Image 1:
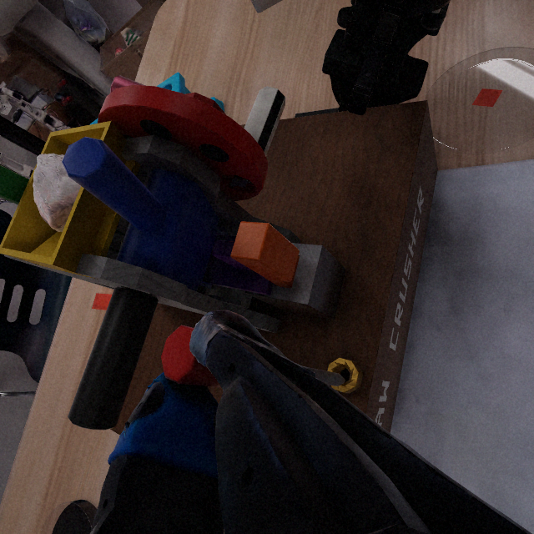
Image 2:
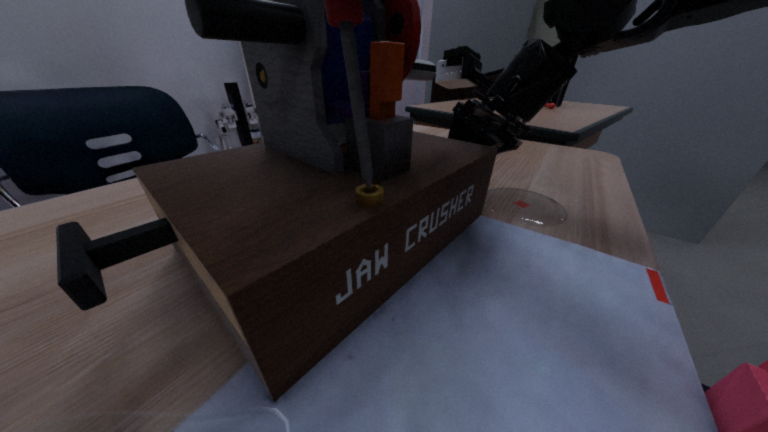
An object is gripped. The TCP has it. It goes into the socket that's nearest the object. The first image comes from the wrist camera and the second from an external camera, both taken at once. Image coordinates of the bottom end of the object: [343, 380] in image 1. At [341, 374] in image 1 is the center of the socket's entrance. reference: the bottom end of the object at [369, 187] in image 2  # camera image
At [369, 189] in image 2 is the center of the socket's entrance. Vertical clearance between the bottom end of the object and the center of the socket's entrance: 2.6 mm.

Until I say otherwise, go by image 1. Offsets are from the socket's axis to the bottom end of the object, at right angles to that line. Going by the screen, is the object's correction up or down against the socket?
The correction is up on the screen.
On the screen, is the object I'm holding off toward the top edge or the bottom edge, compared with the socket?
bottom
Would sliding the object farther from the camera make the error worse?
No
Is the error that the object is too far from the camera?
No
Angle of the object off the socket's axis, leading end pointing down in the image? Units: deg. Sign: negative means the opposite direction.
0.7
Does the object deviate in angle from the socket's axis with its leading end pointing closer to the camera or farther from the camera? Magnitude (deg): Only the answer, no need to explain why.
8.8 degrees closer
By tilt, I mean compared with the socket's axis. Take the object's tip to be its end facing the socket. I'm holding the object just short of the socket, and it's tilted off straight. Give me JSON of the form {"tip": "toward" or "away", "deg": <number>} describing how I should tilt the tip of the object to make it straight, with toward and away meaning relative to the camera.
{"tip": "away", "deg": 8.8}
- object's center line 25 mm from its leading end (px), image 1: [317, 376]
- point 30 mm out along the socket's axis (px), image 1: [320, 371]
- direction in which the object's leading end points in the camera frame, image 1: [0.61, 0.31, 0.73]
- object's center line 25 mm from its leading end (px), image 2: [362, 141]
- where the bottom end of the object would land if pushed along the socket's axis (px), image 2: [369, 191]
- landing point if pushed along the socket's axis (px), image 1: [345, 380]
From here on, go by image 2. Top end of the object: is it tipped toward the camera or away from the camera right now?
away
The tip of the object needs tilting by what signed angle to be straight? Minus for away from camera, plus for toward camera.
-5.9°
